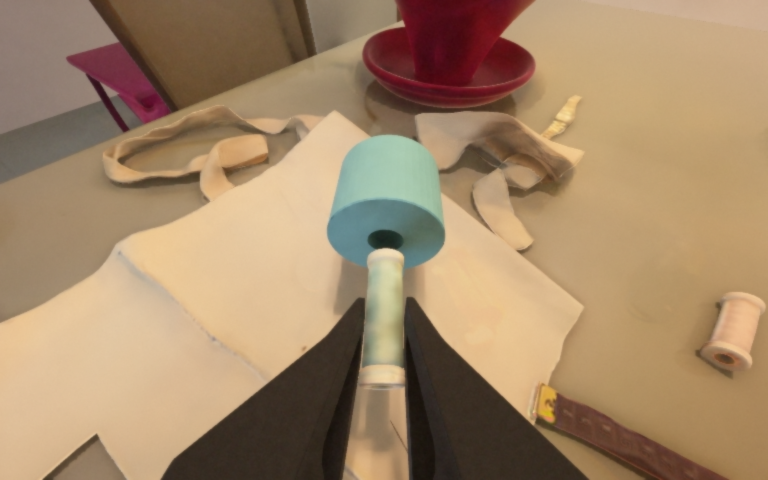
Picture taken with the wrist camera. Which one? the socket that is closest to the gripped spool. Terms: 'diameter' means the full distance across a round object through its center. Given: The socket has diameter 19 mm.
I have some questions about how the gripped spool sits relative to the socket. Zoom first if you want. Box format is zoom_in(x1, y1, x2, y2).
zoom_in(260, 190, 480, 410)
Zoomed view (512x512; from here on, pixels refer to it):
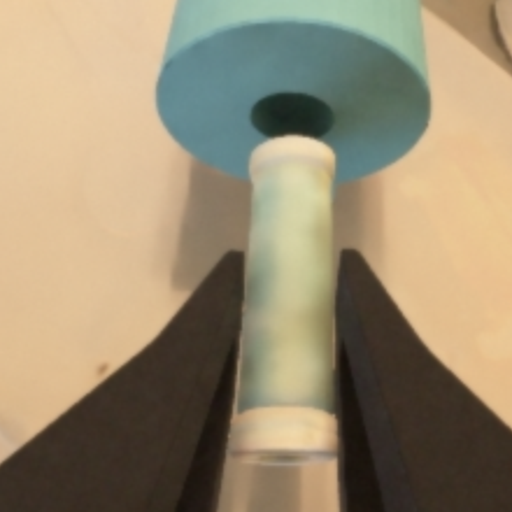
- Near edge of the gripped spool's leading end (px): [294, 132]
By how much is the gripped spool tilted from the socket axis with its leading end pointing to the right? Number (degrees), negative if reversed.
-1
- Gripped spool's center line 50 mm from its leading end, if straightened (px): [278, 410]
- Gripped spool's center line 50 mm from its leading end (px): [285, 412]
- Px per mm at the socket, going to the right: 4.4
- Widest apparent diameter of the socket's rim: 84 px
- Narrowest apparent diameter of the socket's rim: 50 px
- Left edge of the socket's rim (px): [249, 116]
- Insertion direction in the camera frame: [0.05, -0.80, 0.60]
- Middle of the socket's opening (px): [292, 118]
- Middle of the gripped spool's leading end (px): [292, 156]
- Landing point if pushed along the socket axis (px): [294, 117]
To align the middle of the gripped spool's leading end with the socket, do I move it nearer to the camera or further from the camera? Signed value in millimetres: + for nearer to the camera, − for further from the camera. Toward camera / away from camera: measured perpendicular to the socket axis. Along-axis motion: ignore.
0
